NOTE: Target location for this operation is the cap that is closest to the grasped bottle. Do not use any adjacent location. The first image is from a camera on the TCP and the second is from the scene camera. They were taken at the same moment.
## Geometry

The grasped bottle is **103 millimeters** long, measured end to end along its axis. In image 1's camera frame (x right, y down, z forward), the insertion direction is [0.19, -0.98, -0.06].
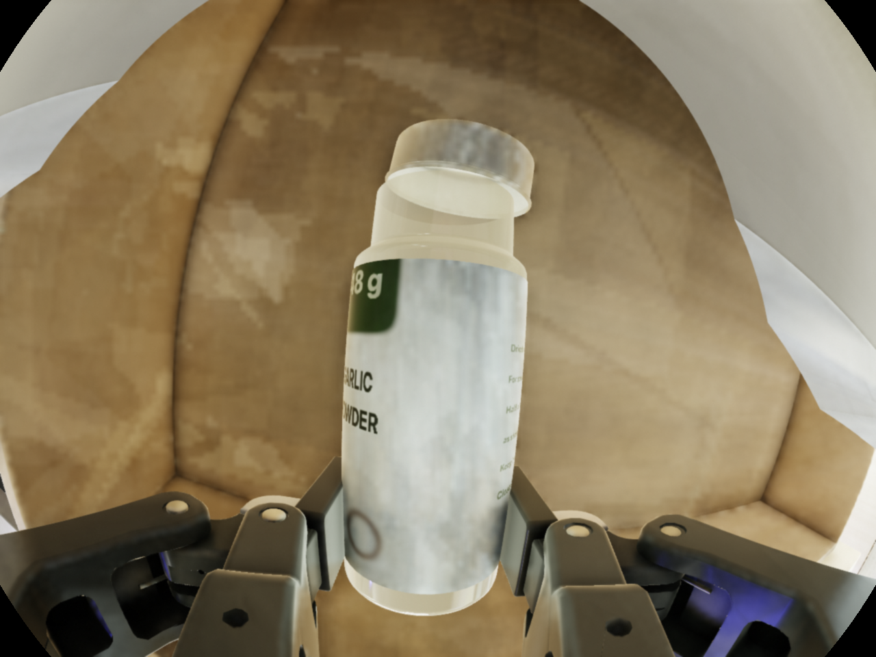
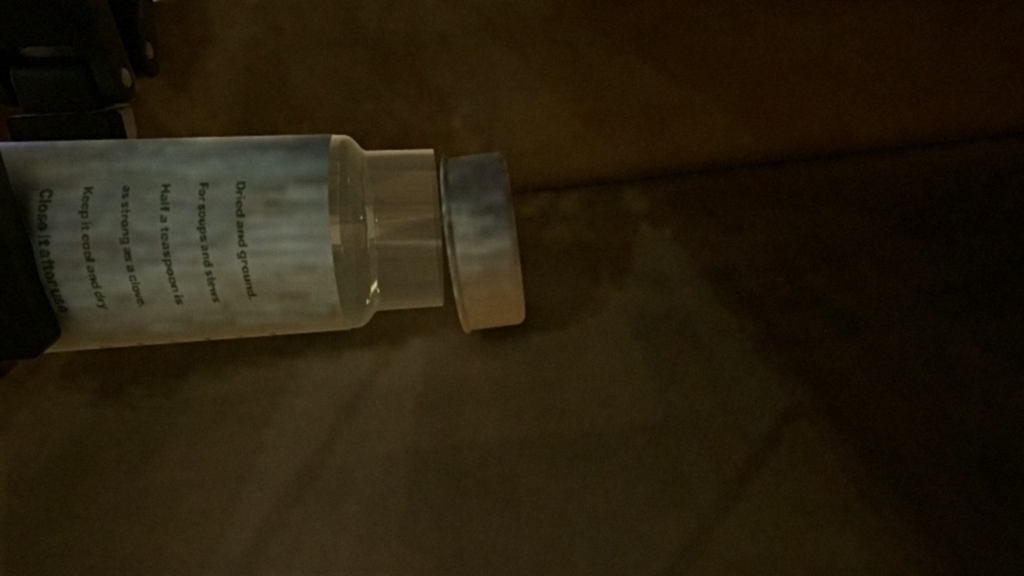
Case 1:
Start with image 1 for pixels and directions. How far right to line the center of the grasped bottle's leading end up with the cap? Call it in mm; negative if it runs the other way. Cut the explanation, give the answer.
2.8

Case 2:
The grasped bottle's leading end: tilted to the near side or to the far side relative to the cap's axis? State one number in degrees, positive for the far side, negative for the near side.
6

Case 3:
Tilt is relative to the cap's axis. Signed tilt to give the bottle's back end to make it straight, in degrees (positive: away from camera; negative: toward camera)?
+6°

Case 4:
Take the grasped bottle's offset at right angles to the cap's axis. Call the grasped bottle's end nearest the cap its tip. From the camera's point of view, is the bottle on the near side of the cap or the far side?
The near side.

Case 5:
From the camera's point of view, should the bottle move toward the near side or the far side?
Toward the far side.

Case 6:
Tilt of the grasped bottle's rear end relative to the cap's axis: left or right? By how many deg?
Right, 7 deg

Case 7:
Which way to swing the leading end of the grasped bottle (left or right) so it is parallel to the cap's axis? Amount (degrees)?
Right, 7 deg
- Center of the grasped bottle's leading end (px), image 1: (445, 202)
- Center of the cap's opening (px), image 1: (457, 195)
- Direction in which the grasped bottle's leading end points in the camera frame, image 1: [0.07, -1.00, 0.04]
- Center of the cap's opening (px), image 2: (455, 245)
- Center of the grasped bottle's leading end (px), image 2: (437, 228)
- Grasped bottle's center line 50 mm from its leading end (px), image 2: (206, 240)
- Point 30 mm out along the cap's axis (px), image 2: (325, 261)
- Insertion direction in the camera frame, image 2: [0.99, -0.13, 0.01]
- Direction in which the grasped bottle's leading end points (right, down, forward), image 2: [0.99, -0.07, 0.16]
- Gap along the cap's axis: 3.8 mm
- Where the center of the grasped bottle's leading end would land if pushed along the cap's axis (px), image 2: (453, 226)
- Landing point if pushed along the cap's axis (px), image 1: (447, 189)

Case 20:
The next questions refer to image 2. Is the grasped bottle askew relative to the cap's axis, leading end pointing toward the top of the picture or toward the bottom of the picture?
Down

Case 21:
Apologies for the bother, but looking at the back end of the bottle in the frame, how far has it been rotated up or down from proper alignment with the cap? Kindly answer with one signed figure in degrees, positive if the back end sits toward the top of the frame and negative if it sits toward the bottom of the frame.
+4°
